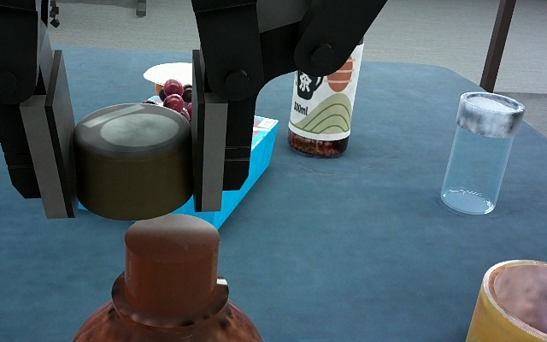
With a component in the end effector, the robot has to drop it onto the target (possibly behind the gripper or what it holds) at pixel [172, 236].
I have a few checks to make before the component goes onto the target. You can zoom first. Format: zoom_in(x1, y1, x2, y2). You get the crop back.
zoom_in(10, 20, 320, 330)
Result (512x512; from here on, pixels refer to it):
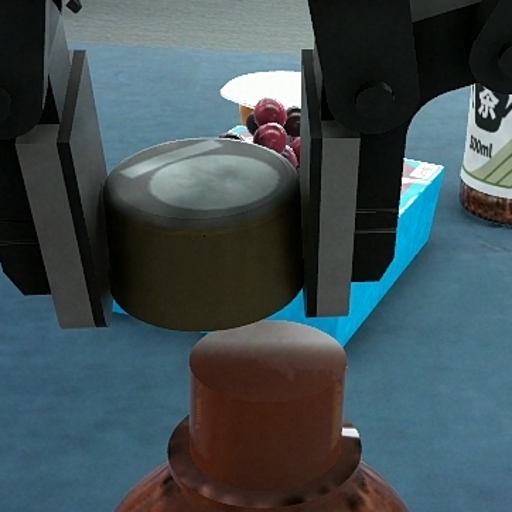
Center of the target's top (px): (269, 358)
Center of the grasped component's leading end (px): (209, 275)
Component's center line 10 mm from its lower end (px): (205, 222)
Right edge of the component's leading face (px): (306, 272)
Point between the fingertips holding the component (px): (207, 254)
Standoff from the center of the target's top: 11.1 mm
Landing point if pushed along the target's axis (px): (209, 335)
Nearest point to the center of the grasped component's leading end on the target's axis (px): (270, 297)

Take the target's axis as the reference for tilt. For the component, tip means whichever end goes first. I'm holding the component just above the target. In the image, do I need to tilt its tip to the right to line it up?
No

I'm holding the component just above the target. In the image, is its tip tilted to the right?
Yes

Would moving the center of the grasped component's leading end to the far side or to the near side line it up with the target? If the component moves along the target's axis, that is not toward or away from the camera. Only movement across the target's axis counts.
Near side

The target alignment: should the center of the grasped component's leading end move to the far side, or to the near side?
Near side

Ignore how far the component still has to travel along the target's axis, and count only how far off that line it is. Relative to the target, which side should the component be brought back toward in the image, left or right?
Right

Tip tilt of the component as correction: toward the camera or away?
As correction, the tip should be tilted 6° toward the camera.

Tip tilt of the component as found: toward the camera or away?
As found, the tip is tilted 6° away from the camera.
